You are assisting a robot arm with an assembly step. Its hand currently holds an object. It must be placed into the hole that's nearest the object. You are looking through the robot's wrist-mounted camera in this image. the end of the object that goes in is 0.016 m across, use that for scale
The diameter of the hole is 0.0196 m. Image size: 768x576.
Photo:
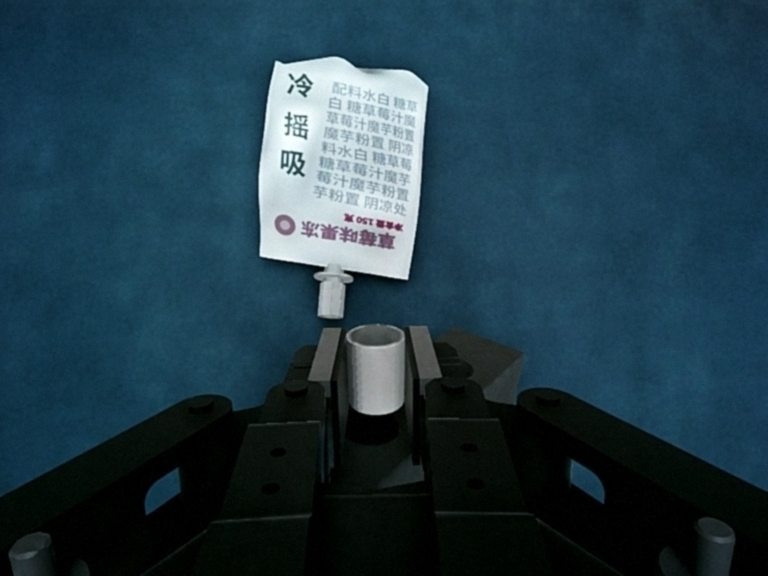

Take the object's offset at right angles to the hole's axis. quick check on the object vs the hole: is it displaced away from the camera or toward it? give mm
toward the camera, 6 mm
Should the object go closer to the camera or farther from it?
Farther
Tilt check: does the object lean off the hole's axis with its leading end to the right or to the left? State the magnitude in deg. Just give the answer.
7° right
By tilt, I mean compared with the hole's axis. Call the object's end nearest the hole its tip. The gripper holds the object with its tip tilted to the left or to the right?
The tip is tilted to the right.
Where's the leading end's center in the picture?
[376, 401]
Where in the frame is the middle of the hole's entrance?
[367, 425]
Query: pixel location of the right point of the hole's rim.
[399, 429]
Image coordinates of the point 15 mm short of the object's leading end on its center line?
[375, 353]
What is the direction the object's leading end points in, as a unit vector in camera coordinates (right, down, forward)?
[0.01, 0.95, 0.32]
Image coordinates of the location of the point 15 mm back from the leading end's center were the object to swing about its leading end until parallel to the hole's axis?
[382, 354]
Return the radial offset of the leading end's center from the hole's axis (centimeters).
0.6
